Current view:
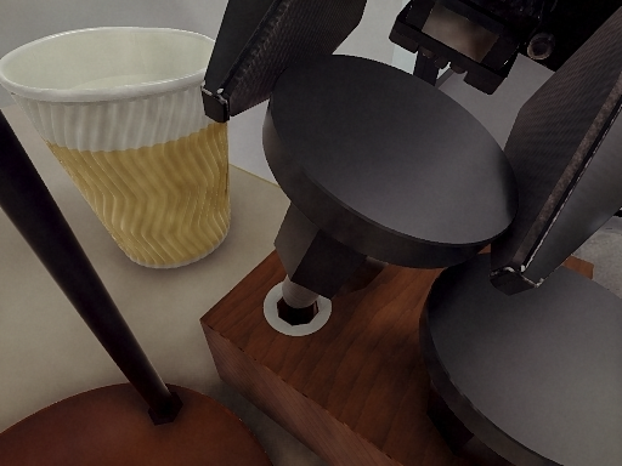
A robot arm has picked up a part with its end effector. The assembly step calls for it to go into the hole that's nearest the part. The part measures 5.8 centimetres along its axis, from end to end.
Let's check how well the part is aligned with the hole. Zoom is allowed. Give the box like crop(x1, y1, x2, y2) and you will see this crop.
crop(160, 150, 390, 380)
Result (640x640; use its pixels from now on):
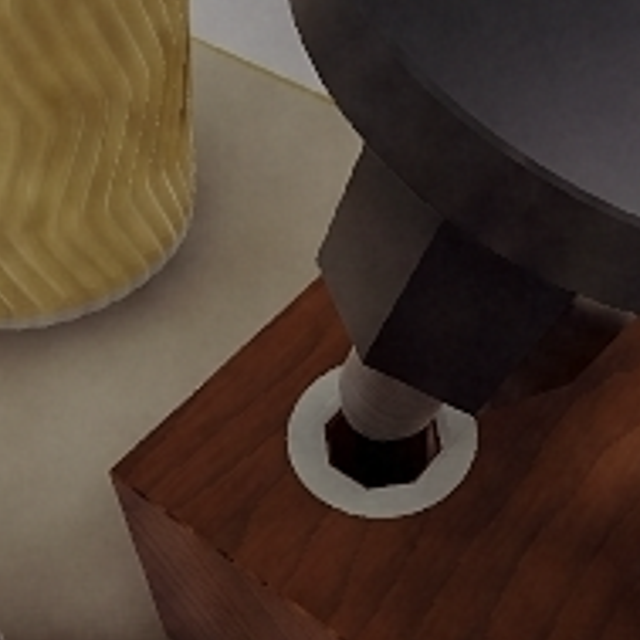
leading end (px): (377, 406)
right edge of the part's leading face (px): (417, 411)
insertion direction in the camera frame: [-0.03, 0.73, 0.69]
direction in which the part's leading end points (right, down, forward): [-0.31, 0.56, 0.77]
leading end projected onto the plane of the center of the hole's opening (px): (377, 446)
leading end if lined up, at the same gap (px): (382, 392)

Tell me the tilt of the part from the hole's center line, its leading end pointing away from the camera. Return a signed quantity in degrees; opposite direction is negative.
10.9

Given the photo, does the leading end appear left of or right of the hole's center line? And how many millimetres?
0.5 mm left

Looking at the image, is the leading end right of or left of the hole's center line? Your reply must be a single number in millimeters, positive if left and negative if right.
0.5

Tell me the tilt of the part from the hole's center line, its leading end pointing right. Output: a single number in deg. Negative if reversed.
-16.1

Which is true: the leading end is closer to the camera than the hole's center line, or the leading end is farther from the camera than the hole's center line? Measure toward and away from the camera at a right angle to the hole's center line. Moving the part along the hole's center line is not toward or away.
closer

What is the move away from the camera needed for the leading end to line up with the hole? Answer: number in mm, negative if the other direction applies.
1.8
